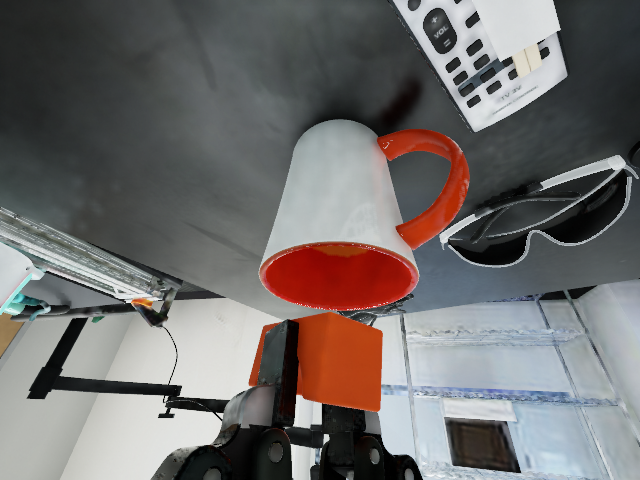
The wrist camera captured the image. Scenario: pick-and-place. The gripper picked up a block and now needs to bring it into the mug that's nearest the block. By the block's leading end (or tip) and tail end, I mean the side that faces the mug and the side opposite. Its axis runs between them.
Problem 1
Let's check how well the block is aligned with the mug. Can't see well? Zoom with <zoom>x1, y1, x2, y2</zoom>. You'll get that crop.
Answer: <zoom>120, 160, 440, 480</zoom>
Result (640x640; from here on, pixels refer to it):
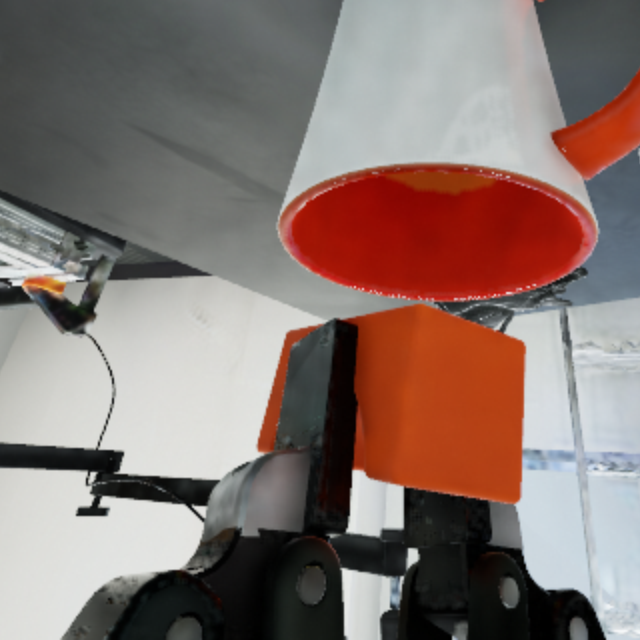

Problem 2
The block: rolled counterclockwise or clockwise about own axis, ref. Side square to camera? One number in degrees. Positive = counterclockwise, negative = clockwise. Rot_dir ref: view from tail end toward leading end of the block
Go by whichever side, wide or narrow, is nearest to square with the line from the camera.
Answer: -33

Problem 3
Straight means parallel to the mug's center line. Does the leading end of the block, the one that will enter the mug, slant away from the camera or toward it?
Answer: toward

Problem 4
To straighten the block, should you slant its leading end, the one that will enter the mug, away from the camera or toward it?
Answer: away

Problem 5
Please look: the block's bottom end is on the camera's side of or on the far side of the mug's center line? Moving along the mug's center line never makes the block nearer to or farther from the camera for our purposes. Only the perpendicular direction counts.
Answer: Camera's side

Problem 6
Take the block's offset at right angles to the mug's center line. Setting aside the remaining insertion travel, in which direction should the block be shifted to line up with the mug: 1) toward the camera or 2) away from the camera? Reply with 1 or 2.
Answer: 2

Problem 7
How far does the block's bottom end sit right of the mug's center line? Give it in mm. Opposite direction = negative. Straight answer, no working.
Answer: -10.6

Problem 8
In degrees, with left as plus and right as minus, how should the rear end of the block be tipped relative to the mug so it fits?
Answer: -6°

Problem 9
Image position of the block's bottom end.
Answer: (391, 334)

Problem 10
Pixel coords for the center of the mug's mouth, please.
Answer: (434, 251)

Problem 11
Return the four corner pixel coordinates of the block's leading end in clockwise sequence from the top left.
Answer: (285, 329), (420, 300), (529, 340), (373, 355)

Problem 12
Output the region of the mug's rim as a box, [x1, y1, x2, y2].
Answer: [289, 174, 585, 299]

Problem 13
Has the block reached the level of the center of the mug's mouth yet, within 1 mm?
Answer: No

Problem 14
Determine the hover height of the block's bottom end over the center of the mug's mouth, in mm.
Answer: 26.8 mm

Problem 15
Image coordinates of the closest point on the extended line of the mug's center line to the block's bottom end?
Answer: (433, 346)

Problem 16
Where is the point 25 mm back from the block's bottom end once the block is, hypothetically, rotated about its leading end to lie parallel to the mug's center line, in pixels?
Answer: (385, 451)

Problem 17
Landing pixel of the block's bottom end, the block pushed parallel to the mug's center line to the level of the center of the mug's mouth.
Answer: (397, 234)
